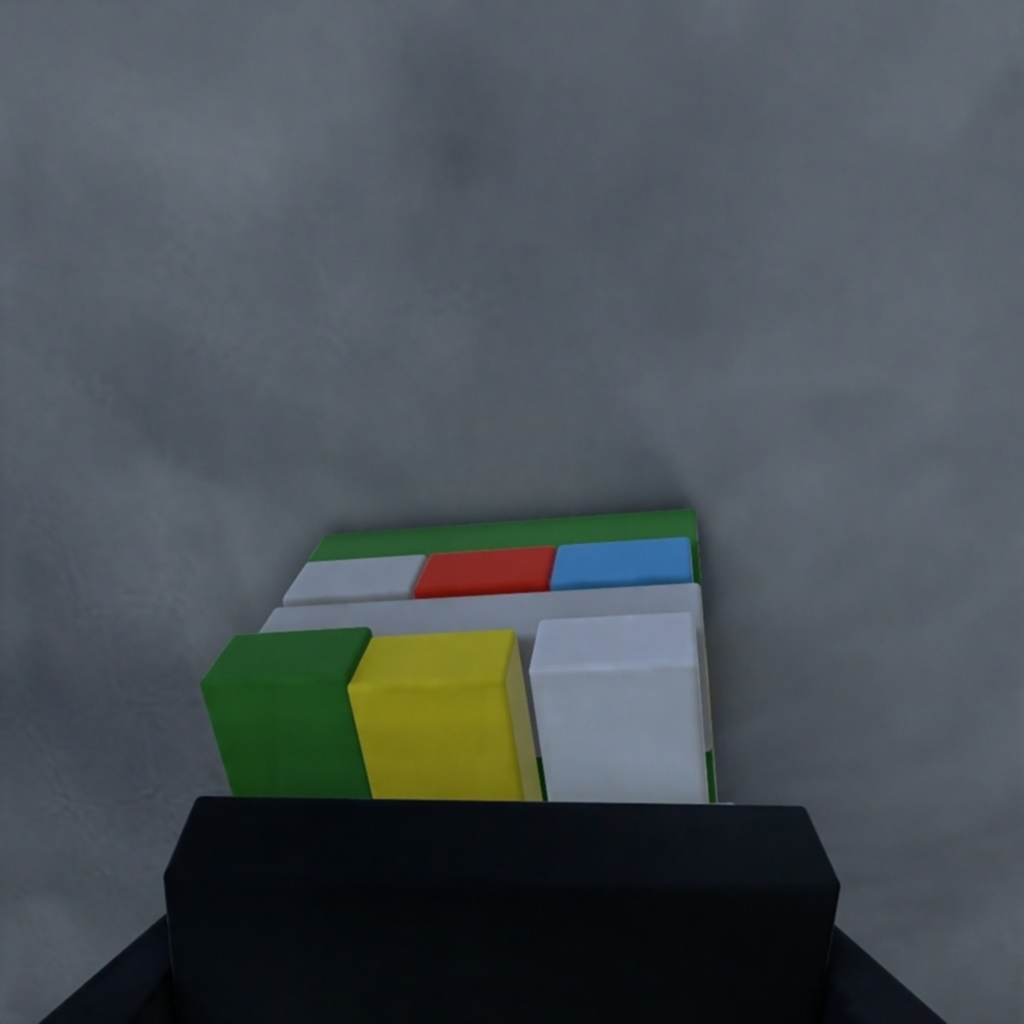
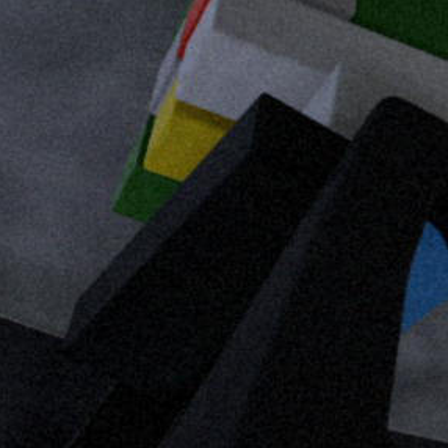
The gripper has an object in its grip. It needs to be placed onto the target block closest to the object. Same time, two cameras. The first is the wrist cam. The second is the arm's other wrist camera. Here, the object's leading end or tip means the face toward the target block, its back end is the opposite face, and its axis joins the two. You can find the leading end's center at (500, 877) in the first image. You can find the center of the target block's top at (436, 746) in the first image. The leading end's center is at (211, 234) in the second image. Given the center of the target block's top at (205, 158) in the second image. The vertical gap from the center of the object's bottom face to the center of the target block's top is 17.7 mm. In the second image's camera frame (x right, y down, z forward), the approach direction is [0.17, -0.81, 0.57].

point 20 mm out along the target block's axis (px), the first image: (391, 887)
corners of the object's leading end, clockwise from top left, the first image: (195, 792), (806, 802), (783, 955), (208, 948)
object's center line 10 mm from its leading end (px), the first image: (502, 963)
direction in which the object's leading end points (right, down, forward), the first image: [-0.02, -0.35, 0.94]
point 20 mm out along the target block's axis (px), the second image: (179, 275)
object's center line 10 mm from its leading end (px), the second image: (199, 294)
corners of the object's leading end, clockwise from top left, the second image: (263, 88), (379, 154), (172, 344), (76, 299)
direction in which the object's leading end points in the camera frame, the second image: [0.15, -0.71, 0.69]
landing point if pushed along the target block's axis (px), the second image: (233, 128)
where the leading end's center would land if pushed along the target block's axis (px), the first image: (525, 752)
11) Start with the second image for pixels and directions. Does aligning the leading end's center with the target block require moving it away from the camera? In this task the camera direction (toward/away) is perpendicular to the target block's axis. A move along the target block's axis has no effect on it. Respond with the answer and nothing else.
yes
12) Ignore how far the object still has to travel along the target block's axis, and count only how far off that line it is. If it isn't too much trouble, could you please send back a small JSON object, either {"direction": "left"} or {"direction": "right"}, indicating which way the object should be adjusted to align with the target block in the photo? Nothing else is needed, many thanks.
{"direction": "left"}
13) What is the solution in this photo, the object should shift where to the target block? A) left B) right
A
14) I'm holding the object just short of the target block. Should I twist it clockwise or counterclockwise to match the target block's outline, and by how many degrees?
Counterclockwise, 10 degrees.
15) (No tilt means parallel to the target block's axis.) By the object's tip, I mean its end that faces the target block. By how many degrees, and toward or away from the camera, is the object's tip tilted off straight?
9 degrees, away from the camera.
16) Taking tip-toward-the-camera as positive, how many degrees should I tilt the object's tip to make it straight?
9 degrees
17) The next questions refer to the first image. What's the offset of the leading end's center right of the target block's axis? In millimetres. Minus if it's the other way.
9
